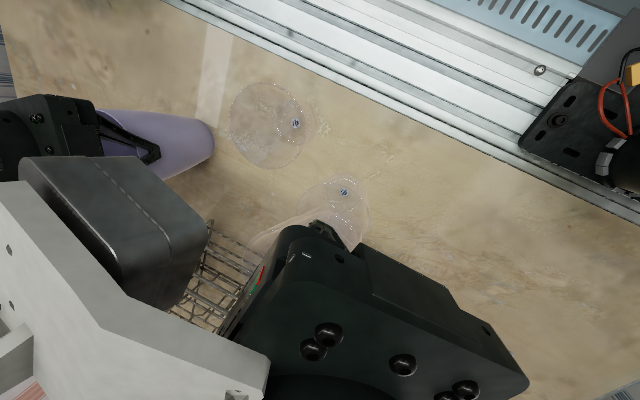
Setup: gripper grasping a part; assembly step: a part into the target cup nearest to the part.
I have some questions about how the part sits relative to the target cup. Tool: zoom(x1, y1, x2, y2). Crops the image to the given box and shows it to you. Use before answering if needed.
zoom(270, 150, 400, 280)
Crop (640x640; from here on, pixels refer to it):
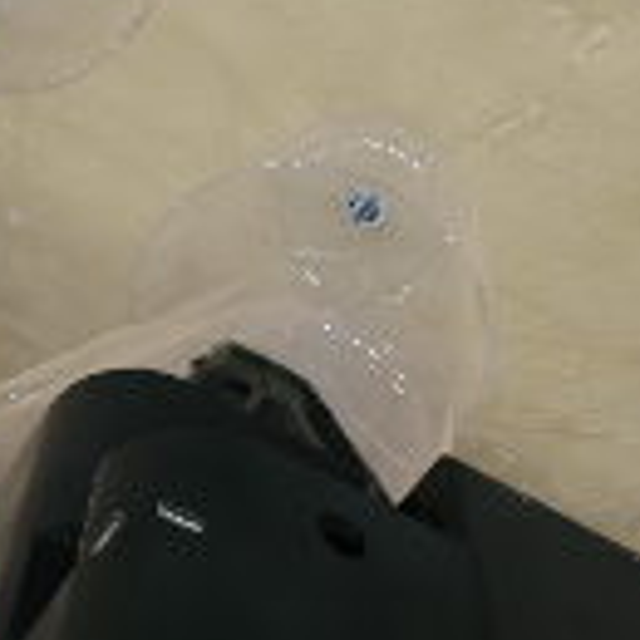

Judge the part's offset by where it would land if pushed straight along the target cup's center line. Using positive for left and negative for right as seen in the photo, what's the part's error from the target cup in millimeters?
-8 mm

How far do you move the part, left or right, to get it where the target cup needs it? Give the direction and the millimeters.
8 mm left

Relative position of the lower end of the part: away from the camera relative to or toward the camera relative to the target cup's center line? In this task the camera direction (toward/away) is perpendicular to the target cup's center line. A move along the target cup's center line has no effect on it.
Away

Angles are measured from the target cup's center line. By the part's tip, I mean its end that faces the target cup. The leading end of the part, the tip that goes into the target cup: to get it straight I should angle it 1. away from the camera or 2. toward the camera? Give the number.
2
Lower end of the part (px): (312, 413)
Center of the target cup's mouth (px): (301, 344)
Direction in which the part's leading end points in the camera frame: [0.38, -0.26, 0.89]
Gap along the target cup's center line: 12 mm
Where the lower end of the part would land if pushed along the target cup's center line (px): (323, 384)
